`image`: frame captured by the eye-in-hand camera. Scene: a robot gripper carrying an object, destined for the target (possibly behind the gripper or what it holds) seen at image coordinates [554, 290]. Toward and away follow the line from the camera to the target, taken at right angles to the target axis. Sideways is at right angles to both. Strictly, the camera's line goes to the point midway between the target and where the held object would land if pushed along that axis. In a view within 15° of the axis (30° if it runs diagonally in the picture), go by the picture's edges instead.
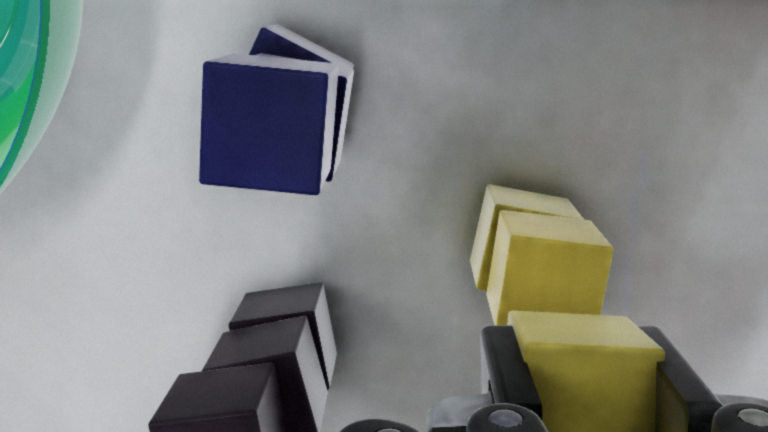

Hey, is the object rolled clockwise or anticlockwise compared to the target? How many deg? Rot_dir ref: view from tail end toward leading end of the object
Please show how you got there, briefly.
Across its leading end, its midline runs from [503, 367] to [622, 373]
Matched to the target, that would run from [504, 362] to [622, 377]
So it's rolled about 4° anticlockwise
So: anticlockwise, 4 degrees
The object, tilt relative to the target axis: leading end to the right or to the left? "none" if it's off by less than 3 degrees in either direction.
left
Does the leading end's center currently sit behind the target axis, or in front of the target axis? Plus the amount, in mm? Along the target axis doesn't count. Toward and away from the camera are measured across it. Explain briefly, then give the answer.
Leading end at [563, 370], target at [554, 290]
Gap along the axis ≈ 28.1 mm
Pushed straight on, it lands at [542, 319]
Its miss has a component of 22.2 px away from the viewer
Scale that way ≈ 3.74 px/mm
Offset = 22.2 / 3.74 = 5.9 mm
So: behind, 5.9 mm
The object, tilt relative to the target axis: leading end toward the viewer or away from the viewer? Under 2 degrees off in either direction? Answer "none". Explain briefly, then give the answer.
Leading end at [563, 370]
20 mm back along its center line: [584, 402]
If it were straight, that would be at [582, 417]
The difference has a component of 12.1 px toward the viewer
At about 4.7 px/mm, that's 12.1 / 4.7 = 2.6 mm
Its tail end leans asin(2.6 / 20) = 7° that way, so its leading end points away from the viewer
So: away
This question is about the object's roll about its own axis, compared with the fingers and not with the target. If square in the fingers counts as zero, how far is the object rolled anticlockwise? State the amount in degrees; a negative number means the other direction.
-3
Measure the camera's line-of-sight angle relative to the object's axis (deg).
21 degrees
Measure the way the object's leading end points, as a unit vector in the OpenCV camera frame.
[0.02, -0.12, 0.99]
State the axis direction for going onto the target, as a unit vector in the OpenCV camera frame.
[0.03, -0.26, 0.96]
